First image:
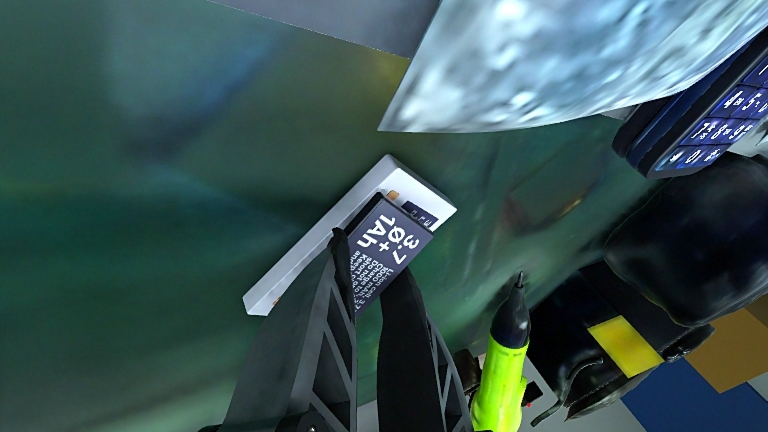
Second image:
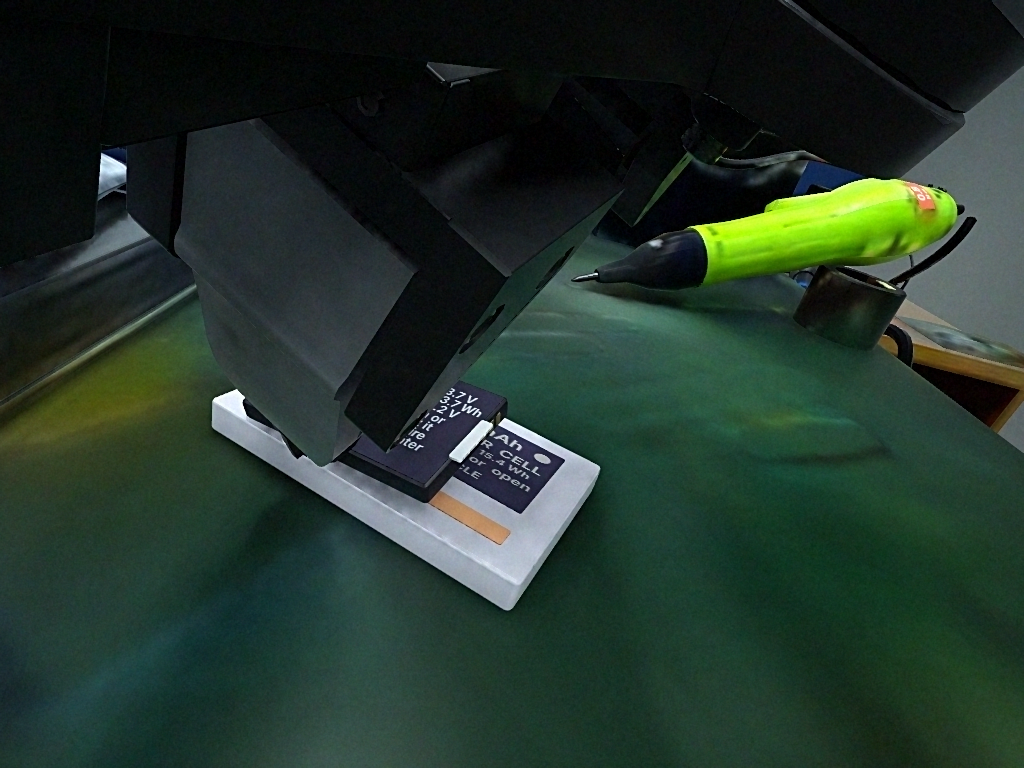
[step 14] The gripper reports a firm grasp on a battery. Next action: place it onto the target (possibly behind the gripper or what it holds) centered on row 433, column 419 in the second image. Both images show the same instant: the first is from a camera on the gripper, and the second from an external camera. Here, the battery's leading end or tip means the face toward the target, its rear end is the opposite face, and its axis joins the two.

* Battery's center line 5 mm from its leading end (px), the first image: (365, 268)
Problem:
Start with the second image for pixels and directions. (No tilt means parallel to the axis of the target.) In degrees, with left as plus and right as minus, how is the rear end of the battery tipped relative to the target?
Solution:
+14°
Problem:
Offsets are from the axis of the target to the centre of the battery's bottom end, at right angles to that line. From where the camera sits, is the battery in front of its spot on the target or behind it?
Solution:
in front
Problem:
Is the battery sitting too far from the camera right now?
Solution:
No
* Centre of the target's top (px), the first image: (358, 259)
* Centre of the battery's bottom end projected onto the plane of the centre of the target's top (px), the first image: (352, 246)
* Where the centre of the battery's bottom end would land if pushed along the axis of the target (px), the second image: (374, 440)
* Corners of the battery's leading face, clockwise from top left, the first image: (377, 189), (430, 228), (346, 318), (284, 294)
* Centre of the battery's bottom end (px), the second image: (378, 415)
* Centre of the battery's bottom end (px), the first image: (360, 260)
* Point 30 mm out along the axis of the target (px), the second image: (443, 326)
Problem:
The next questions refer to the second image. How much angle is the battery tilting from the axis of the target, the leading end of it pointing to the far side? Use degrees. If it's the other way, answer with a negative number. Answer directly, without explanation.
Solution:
9
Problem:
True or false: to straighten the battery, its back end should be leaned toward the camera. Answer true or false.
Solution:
false
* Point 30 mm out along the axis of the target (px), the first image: (392, 321)
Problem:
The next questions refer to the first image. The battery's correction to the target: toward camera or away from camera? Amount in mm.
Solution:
Away from camera, 12.1 mm.
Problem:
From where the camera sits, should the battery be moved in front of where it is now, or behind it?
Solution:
behind
